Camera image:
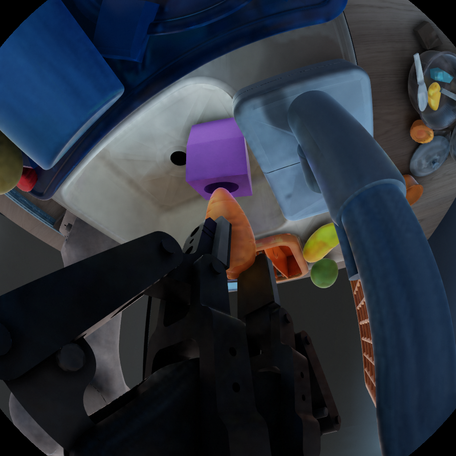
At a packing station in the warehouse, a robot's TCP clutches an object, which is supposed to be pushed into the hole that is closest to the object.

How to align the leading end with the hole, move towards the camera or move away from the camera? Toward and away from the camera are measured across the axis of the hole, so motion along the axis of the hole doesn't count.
away
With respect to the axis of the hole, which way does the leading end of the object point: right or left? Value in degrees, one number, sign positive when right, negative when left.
-6
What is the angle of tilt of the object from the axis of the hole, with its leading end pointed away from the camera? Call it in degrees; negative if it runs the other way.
7
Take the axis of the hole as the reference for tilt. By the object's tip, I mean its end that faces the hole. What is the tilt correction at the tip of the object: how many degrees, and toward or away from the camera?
7° toward the camera
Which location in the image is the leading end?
[220, 188]
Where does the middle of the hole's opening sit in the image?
[221, 188]
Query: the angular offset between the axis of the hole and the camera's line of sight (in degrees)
70 deg
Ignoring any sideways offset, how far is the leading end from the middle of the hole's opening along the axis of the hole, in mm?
6.4 mm
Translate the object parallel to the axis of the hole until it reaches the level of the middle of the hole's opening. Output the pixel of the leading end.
[220, 179]
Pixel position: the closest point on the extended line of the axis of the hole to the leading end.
[221, 196]
